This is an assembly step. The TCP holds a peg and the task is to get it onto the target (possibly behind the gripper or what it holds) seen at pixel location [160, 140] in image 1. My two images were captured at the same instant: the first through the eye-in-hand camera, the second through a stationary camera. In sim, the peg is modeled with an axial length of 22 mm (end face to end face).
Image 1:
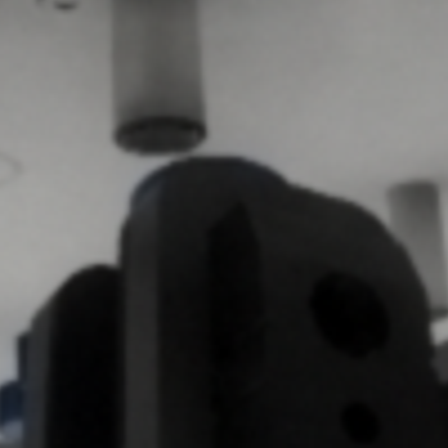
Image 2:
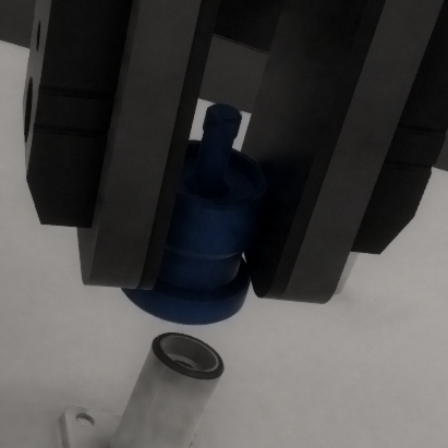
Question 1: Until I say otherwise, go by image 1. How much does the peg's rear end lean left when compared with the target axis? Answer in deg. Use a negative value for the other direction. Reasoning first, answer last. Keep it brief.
Leading end at (211, 197)
10 mm back along its center line: (215, 300)
If it were straight, that would be at (218, 309)
The difference has a component of 3.0 px left
At about 11.97 px/mm, that's 3.0 / 11.97 = 0.3 mm
Its rear end leans asin(0.3 / 10) = 2° that way, so its leading end points right
Answer: 2
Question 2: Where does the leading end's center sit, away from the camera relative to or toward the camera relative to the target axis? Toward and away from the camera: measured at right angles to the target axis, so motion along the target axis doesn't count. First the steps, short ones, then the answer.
Image 1: leading end at (211, 197), target at (160, 140)
Image 2: leading end at (180, 286), target at (189, 352)
Let g be the gap along the axis, d the offset away from image 1's camera, and s the offset to the right in image 1
s ≈ 4.2 mm
In image 1 it looks 5.2 mm out along the axis: 0.93 g + 0.37 d - 0.01 s = 5.2
In image 2 it looks -3.8 mm across the axis (right is positive): 0.62 d - 0.78 s = -3.8
Solving: g = 6.0 mm, d = -0.8 mm
Answer: Toward
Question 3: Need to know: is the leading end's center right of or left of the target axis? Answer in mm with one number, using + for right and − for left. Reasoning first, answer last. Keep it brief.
Leading end at (211, 197), target at (160, 140)
Gap along the axis ≈ 5.9 mm
Pushed straight on, it lands at (207, 134)
Its miss has a component of 47.2 px right
Scale that way ≈ 11.25 px/mm
Offset = 47.2 / 11.25 = 4.2 mm
Answer: 4.2
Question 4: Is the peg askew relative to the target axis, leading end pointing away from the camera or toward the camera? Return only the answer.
Away
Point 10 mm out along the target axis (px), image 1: (165, 247)
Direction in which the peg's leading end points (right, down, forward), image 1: [-0.07, -0.79, 0.61]
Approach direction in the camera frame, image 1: [-0.08, -0.90, 0.42]
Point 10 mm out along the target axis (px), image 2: (222, 276)
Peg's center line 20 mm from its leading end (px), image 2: (220, 129)
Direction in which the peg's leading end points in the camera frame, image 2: [-0.18, 0.80, 0.58]
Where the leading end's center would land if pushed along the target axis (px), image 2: (161, 331)
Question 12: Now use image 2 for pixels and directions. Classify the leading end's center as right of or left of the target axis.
Left
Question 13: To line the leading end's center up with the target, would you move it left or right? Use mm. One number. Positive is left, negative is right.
-3.7
